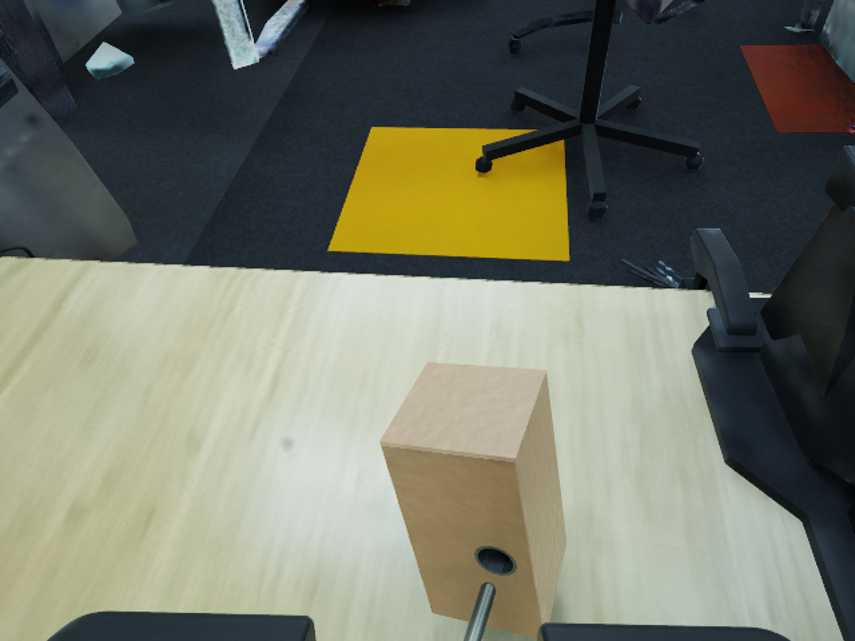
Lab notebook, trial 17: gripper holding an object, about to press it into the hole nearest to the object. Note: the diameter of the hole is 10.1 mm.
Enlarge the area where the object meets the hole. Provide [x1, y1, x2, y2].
[430, 501, 570, 641]
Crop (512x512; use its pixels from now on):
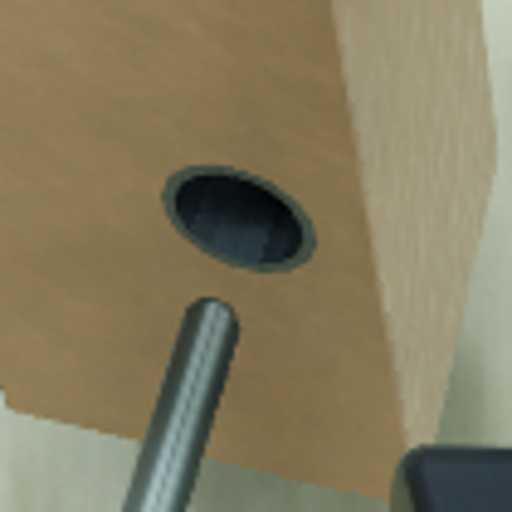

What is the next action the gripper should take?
Tilt the object's tail end 4.1 deg closer to the camera, pivoting on its leading end. Then push it straight in.
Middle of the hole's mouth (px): [238, 219]
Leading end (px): [216, 309]
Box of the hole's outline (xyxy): [174, 173, 303, 264]
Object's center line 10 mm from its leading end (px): [176, 438]
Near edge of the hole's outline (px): [250, 181]
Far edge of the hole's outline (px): [226, 256]
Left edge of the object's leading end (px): [188, 298]
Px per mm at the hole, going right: 13.5
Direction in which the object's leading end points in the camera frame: [0.35, -0.60, 0.72]
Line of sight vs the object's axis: 62.6 deg

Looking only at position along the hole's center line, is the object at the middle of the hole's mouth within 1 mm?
No
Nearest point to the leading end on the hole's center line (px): [208, 311]
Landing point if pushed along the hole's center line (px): [245, 217]
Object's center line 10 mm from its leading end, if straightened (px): [176, 433]
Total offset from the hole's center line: 0.8 mm
